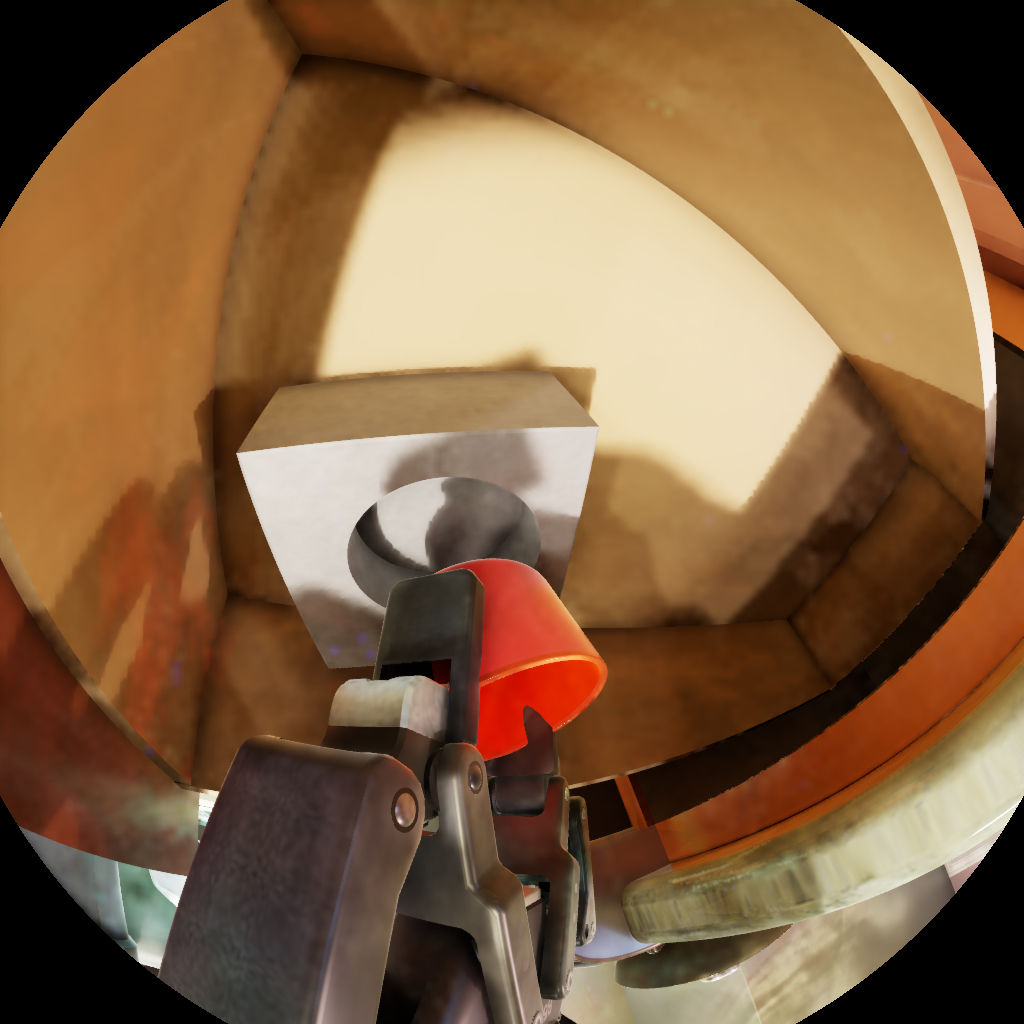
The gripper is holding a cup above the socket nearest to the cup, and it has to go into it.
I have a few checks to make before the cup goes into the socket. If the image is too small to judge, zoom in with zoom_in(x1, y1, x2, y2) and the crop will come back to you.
zoom_in(210, 270, 680, 740)
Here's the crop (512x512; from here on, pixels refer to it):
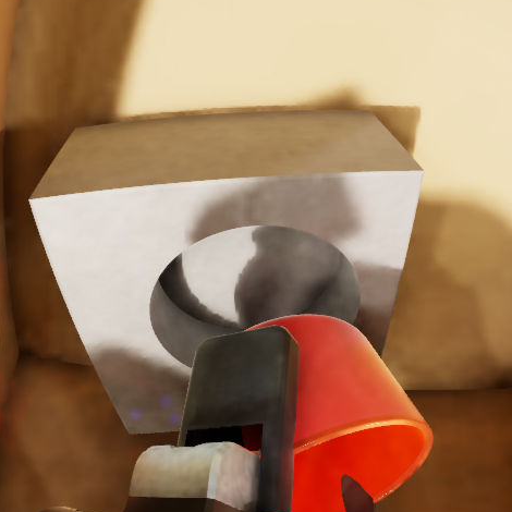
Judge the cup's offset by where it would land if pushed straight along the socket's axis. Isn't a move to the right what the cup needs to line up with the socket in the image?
No
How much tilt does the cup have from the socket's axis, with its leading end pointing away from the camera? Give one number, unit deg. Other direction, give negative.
1.3
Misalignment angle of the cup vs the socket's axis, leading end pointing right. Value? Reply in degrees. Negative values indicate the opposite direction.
-9.5
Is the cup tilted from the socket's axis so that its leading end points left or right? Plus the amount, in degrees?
left, 9.5 deg
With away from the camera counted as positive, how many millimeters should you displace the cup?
-15.8 mm
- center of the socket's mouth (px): (257, 315)
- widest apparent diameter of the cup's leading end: 179 px
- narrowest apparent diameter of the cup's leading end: 107 px
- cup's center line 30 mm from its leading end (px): (321, 472)
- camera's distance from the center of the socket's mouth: 11.4 cm
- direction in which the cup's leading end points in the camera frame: [-0.39, -0.57, 0.72]
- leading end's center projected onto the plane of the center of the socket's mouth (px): (274, 351)
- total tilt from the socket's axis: 9.6 deg
